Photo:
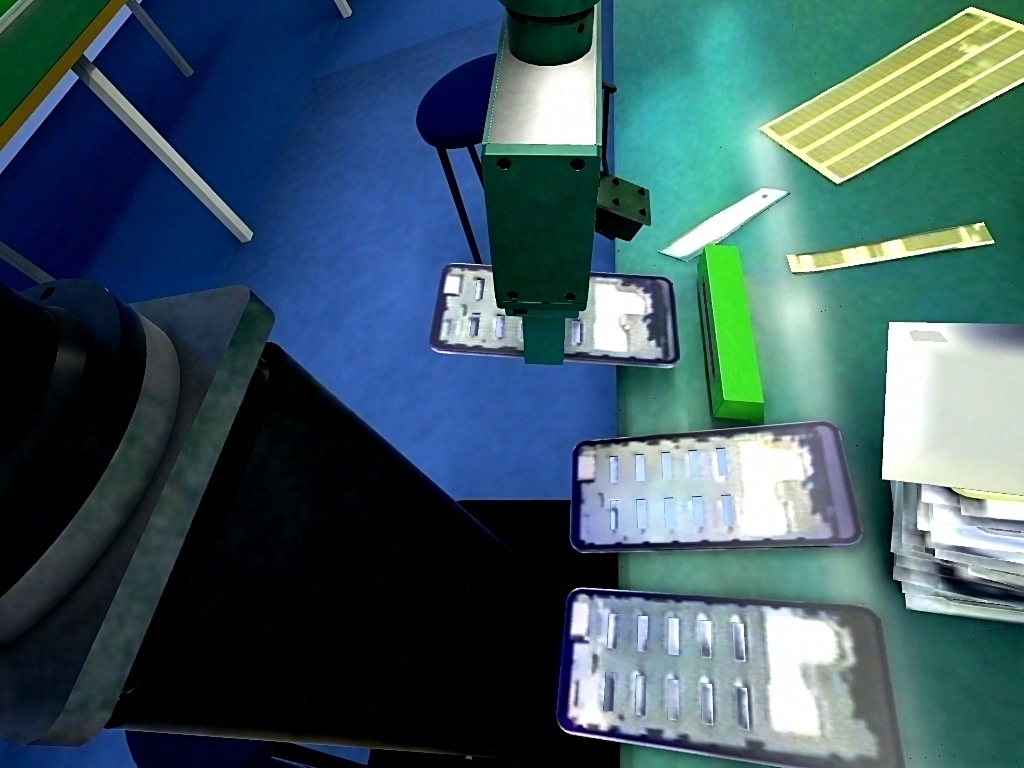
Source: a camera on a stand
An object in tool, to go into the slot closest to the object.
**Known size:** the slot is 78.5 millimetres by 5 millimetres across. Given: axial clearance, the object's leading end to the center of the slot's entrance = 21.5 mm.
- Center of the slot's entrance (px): (708, 327)
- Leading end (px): (676, 320)
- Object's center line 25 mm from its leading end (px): (639, 318)
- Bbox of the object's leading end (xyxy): [672, 281, 681, 362]
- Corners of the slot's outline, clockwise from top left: (704, 281), (715, 373), (712, 378), (702, 286)
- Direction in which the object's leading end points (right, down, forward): [1.00, 0.07, -0.03]
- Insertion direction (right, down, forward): [1.00, 0.08, -0.03]
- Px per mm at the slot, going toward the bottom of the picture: 1.5
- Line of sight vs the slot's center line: 74 degrees
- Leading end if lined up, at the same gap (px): (676, 324)
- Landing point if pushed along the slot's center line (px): (709, 323)

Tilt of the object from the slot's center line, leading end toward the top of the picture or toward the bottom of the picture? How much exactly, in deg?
0 degrees

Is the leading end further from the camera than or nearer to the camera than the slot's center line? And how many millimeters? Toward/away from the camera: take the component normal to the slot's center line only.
Unclear from this view: probably between 3.0 mm nearer and 8.0 mm further. A closer look or another angle would help.
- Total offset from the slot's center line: 2.9 mm
